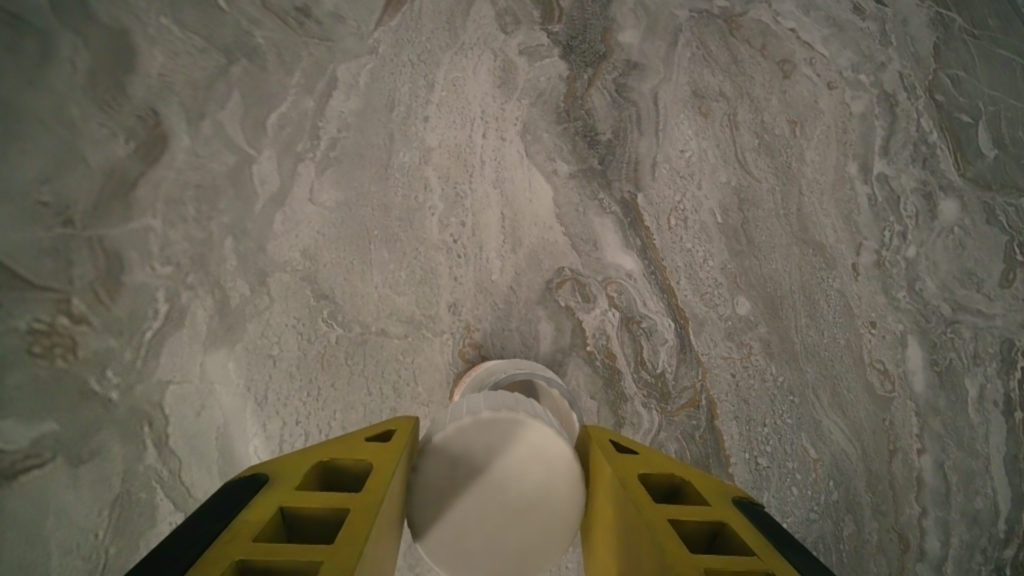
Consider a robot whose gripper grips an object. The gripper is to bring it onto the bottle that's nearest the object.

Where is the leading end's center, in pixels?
(494, 469)
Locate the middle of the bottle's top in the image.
(527, 434)
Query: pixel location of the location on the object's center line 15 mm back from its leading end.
(497, 500)
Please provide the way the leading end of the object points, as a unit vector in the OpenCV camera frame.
[-0.09, -0.01, 1.00]
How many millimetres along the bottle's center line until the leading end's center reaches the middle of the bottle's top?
Unclear from nearly end-on: about 0 to 13 mm. A side view would help.
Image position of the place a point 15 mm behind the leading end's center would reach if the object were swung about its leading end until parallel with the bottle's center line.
(501, 486)
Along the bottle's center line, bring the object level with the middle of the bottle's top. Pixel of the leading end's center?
(490, 459)
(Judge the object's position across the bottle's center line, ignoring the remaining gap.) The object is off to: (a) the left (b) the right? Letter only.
a
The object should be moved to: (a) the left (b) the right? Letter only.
b
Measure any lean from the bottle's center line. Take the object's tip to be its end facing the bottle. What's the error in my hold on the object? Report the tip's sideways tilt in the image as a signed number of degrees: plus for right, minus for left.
3°
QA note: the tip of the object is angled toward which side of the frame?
Right
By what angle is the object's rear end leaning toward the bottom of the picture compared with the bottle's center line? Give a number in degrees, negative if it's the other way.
11
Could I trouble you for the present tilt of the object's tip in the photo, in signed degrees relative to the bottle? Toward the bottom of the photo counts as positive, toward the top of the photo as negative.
-11°
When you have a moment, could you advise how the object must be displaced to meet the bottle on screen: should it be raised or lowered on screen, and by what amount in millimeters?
Raised, 7 mm
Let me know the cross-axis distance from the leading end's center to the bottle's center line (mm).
13 mm
